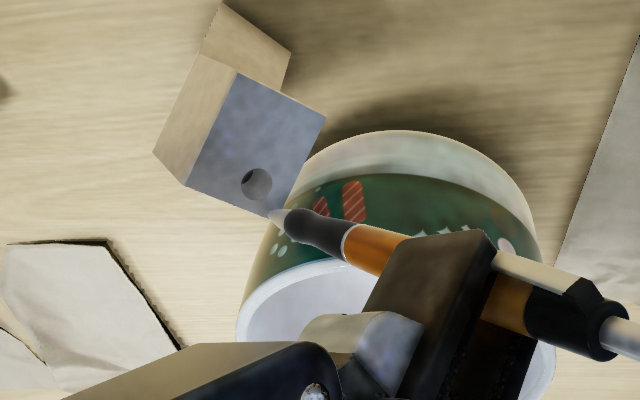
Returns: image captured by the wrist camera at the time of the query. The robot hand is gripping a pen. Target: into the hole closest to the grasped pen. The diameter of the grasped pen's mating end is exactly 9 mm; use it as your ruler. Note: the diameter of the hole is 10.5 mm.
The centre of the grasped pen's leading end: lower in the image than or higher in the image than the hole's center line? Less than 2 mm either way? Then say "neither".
Lower
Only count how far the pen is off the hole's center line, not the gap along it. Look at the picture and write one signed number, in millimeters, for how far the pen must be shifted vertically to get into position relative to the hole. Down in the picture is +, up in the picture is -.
-10 mm
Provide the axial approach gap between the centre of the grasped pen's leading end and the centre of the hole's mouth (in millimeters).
2 mm
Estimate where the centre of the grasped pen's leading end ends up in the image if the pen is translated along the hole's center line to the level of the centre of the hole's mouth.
[269, 213]
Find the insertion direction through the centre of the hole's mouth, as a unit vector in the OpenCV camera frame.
[-0.42, -0.29, 0.86]
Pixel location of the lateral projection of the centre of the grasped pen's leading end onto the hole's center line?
[258, 185]
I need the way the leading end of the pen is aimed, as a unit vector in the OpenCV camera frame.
[-0.49, -0.13, 0.86]
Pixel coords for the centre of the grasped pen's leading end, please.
[271, 214]
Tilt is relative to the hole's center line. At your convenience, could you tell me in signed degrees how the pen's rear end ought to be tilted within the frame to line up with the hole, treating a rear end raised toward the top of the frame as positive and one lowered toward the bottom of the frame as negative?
-9°
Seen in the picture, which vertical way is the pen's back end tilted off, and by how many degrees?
Up, 9°
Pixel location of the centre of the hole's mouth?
[256, 184]
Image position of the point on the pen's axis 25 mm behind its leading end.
[308, 227]
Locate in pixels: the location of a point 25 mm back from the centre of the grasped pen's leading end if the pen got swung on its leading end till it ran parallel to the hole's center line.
[302, 241]
